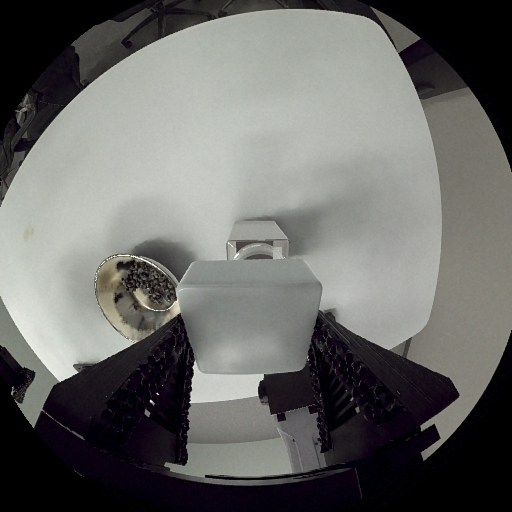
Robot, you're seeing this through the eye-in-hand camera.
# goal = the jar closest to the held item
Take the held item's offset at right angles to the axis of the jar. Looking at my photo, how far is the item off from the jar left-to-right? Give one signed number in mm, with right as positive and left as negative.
-9 mm

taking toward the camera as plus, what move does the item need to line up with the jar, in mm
-13 mm

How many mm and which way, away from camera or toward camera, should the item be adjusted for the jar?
13 mm away from the camera.
